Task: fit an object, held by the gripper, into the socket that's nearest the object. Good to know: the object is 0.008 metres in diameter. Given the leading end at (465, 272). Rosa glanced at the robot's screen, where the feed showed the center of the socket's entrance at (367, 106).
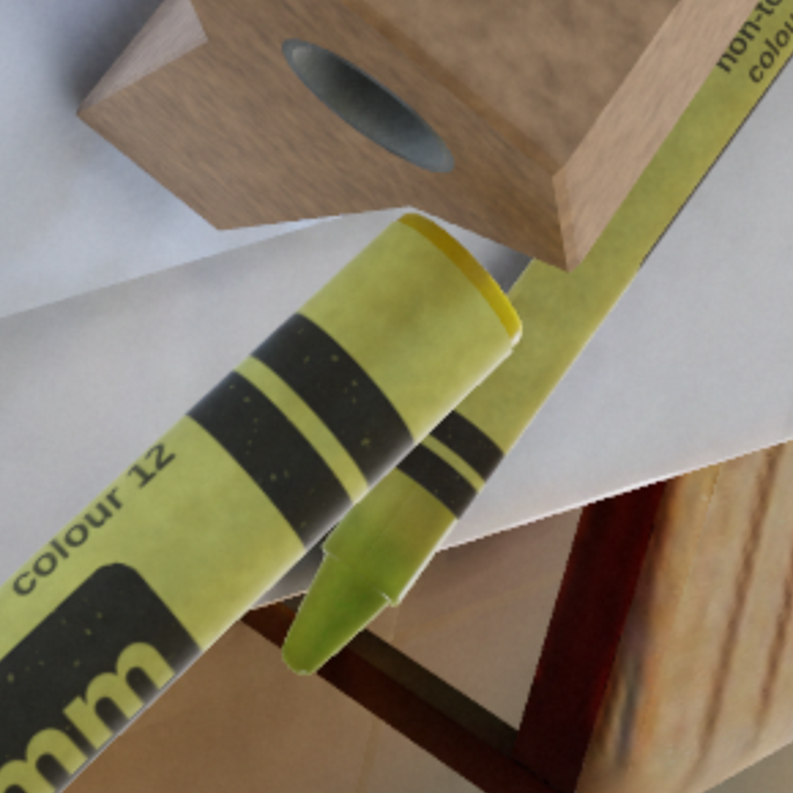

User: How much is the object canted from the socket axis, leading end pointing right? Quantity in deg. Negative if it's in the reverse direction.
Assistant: +11
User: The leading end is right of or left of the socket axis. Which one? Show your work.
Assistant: Leading end at (465, 272), socket at (367, 106)
Gap along the axis ≈ 3.6 mm
Pushed straight in, it lands at (509, 210)
Its miss has a component of 176.0 px right
Scale that way ≈ 21.39 px/mm
Offset = 176.0 / 21.39 = 8.2 mm
So: Right
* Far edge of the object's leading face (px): (452, 286)
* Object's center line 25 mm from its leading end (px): (47, 671)
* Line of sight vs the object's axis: 77°
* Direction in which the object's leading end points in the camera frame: [0.72, -0.61, 0.34]
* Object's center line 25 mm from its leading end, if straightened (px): (130, 751)
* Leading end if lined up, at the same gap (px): (322, 167)
